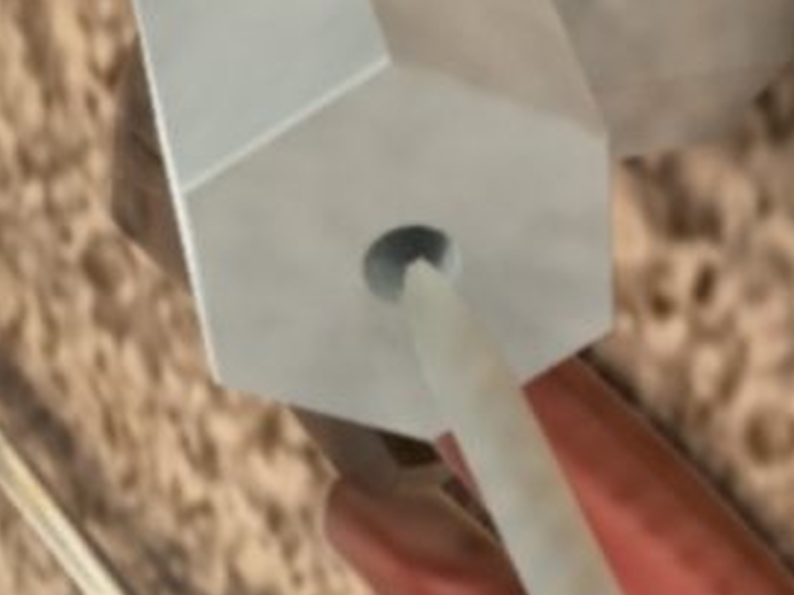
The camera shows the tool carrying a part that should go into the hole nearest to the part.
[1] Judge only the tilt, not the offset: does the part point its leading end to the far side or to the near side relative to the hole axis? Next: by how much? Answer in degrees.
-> Near side, 3.8 degrees

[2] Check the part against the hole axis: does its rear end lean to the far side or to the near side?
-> Far side

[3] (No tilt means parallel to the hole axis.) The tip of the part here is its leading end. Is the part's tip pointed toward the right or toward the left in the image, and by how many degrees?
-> Toward the left, 5.5°

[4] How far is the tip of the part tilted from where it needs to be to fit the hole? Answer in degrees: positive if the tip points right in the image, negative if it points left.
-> -5.5°

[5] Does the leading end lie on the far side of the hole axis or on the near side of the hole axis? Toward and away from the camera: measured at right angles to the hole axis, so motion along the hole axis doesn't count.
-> Near side

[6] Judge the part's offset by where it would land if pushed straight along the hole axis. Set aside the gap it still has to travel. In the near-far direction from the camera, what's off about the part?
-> It's too near the camera.

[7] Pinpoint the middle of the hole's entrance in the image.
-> [411, 266]

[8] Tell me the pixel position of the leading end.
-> [417, 265]

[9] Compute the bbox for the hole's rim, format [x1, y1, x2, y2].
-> [362, 225, 460, 305]

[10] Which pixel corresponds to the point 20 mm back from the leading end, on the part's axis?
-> [516, 470]

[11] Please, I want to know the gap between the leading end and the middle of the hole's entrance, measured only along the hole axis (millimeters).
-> 4.8 mm

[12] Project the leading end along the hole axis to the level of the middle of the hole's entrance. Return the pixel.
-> [403, 222]
